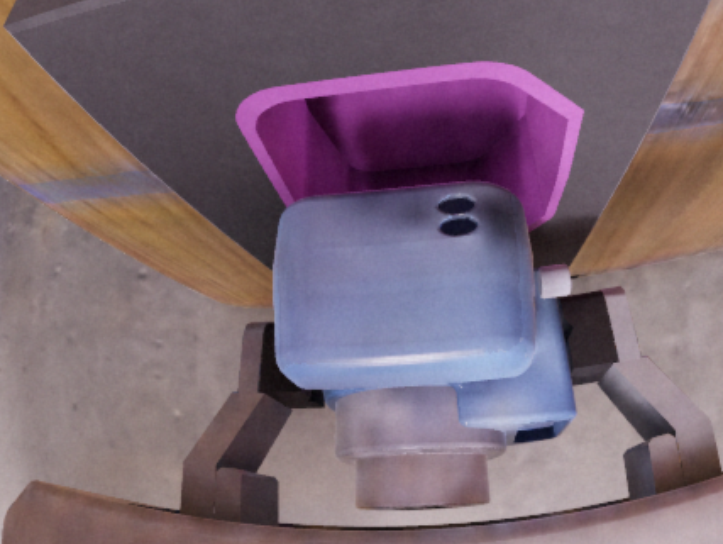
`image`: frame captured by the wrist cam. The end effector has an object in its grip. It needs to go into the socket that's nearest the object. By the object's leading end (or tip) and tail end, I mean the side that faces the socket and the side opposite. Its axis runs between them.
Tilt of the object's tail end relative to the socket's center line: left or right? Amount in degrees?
Left, 1°
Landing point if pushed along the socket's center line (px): (427, 226)
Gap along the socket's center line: 15.1 mm
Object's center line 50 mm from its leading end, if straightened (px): (450, 500)
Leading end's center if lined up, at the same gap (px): (431, 268)
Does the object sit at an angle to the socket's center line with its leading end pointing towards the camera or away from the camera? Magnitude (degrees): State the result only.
Away, 12°
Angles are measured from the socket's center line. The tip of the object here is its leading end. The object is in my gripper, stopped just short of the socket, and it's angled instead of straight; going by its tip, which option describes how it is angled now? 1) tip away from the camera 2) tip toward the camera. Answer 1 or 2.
1
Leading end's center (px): (432, 286)
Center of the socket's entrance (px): (426, 200)
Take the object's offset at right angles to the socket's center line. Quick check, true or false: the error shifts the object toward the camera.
False
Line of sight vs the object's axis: 64°
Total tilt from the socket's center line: 13°
